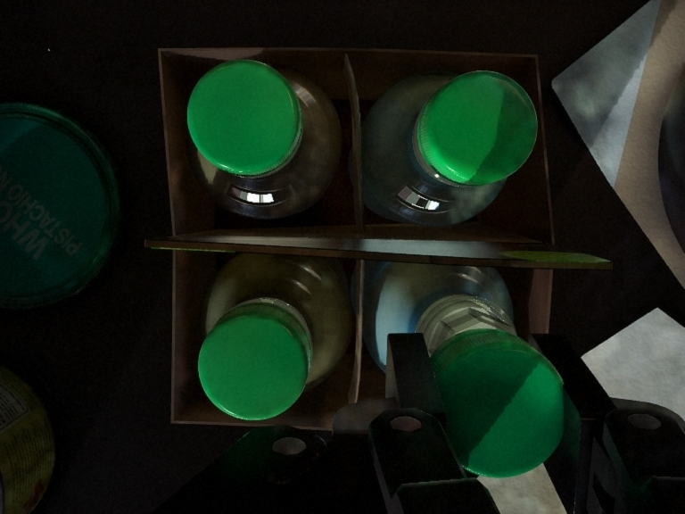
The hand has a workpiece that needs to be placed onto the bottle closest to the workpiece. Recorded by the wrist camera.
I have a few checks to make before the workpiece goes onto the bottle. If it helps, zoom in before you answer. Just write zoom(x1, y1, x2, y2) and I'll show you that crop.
zoom(340, 274, 580, 514)
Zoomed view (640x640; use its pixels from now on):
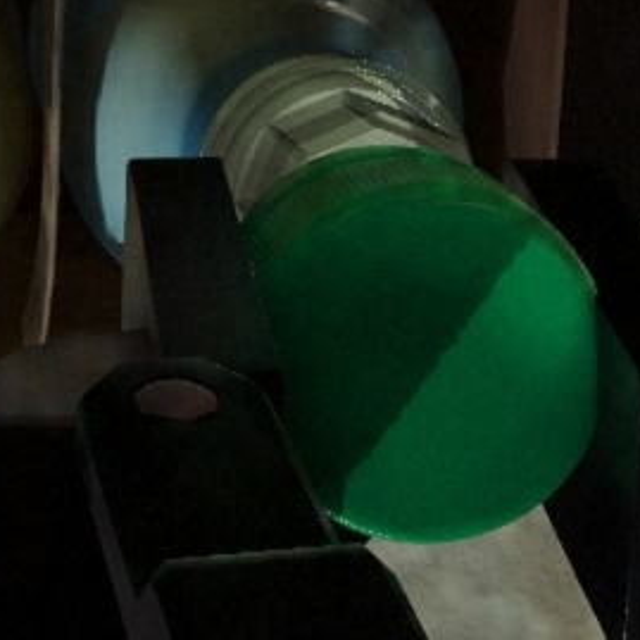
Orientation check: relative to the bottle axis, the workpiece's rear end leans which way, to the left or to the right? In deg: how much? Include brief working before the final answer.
Leading end at (378, 307)
10 mm back along its center line: (405, 338)
If it were straight, that would be at (407, 339)
The difference has a component of 1.7 px to the left
At about 13.92 px/mm, that's 1.7 / 13.92 = 0.1 mm
Its rear end leans asin(0.1 / 10) = 1° that way, so its leading end points to the right
=> left, 1 degree
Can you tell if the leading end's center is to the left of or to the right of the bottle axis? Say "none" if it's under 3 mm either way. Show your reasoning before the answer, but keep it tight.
Leading end at (378, 307), bottle at (378, 230)
Gap along the axis ≈ 22.6 mm
Pushed straight on, it lands at (325, 248)
Its miss has a component of 53.4 px to the left
Scale that way ≈ 11.47 px/mm
Offset = 53.4 / 11.47 = 4.7 mm
=> left
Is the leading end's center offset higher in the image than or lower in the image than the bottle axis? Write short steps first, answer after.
Leading end at (378, 307), bottle at (378, 230)
Gap along the axis ≈ 22.6 mm
Pushed straight on, it lands at (325, 248)
Its miss has a component of 17.7 px toward the bottom of the picture
Scale that way ≈ 11.41 px/mm
Offset = 17.7 / 11.41 = 1.6 mm
=> lower
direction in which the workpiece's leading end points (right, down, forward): [-0.02, -0.05, 1.00]
